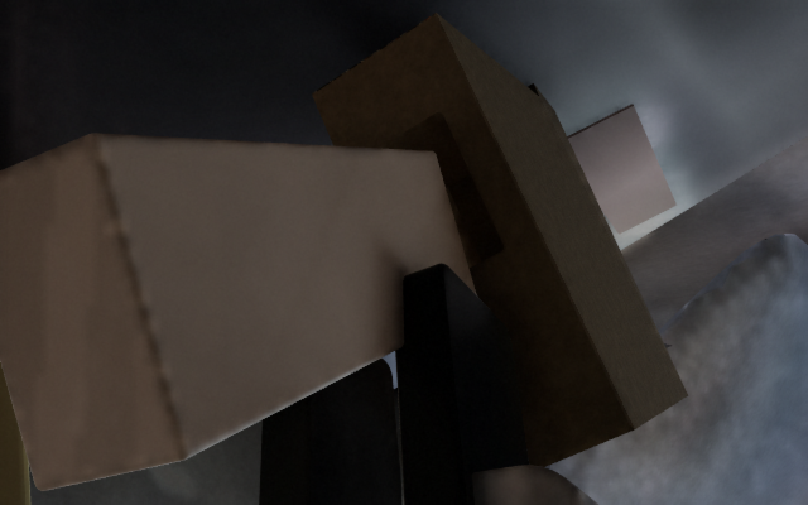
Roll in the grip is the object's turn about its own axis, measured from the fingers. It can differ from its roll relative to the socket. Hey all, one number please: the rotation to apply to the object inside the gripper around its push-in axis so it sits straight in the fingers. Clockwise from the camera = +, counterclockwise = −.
-3°
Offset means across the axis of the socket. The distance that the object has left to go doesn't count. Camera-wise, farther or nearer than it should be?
Nearer
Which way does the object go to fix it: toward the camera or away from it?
Away from the camera, 1.8 mm.
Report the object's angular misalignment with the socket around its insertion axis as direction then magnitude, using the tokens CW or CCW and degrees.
CW 12
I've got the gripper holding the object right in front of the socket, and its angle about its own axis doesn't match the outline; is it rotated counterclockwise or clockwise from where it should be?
It's rotated 12° clockwise from where it should be.
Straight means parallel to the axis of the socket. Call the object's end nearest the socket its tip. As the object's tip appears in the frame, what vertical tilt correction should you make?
Tip tilted down
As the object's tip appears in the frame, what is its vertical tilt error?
Tip tilted up
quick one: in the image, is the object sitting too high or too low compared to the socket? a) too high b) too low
b
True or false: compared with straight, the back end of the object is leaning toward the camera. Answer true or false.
true
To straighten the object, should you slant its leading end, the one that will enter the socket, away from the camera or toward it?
toward
